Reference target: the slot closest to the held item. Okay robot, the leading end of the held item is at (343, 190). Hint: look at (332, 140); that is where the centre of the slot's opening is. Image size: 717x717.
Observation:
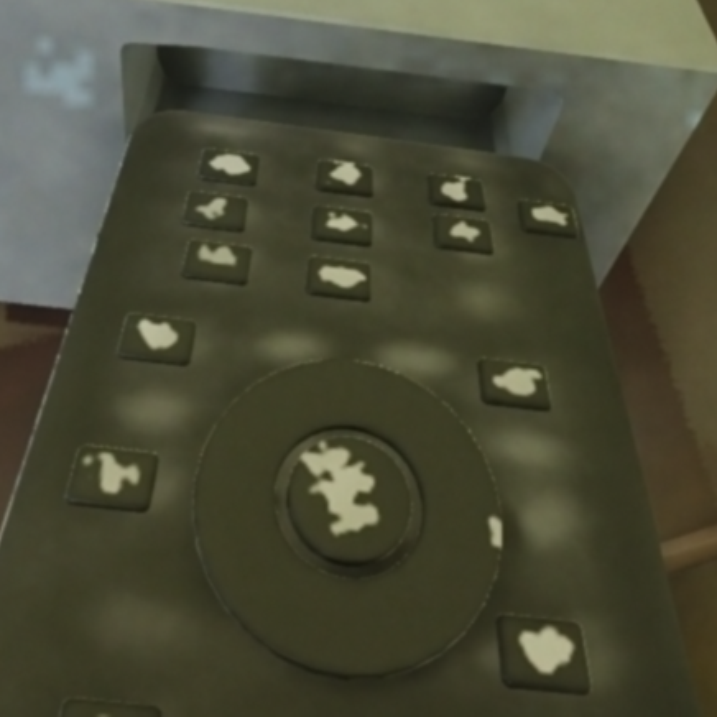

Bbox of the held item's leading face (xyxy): [154, 102, 555, 265]
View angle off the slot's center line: 44°
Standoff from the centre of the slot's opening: 7.4 mm
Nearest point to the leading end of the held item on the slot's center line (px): (330, 177)
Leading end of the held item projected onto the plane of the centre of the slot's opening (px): (345, 152)
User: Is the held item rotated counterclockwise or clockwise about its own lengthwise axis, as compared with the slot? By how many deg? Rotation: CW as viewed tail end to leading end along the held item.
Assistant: 1° clockwise
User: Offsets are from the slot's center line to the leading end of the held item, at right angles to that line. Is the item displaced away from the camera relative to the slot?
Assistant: Yes
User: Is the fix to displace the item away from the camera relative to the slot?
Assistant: No
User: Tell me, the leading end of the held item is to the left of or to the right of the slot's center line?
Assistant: Right
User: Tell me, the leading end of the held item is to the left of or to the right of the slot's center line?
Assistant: Right
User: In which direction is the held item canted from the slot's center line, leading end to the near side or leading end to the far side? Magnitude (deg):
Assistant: 1° to the far side
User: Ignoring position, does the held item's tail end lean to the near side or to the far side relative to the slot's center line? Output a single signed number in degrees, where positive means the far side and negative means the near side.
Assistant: -1
